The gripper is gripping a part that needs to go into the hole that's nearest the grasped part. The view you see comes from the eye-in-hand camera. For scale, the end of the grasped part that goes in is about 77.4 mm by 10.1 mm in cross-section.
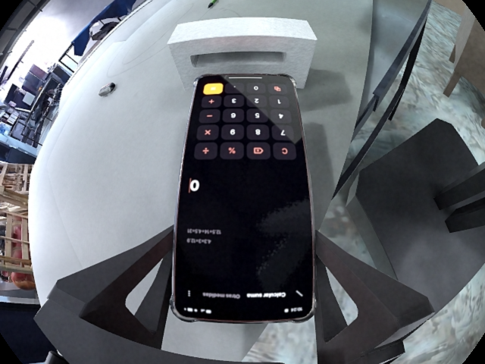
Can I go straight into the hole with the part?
Not yet. Shift the part 5.6 mm to the left and 1.6 mm toward the viewer. Then guide it straight in.
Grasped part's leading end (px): (244, 75)
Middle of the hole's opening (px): (238, 58)
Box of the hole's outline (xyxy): [189, 52, 287, 68]
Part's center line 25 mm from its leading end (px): (244, 98)
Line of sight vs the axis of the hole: 35°
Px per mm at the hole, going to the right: 1.2
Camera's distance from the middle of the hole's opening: 17.7 cm
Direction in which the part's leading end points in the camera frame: [0.01, -0.95, 0.33]
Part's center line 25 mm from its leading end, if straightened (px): (244, 98)
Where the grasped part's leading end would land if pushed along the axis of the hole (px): (244, 59)
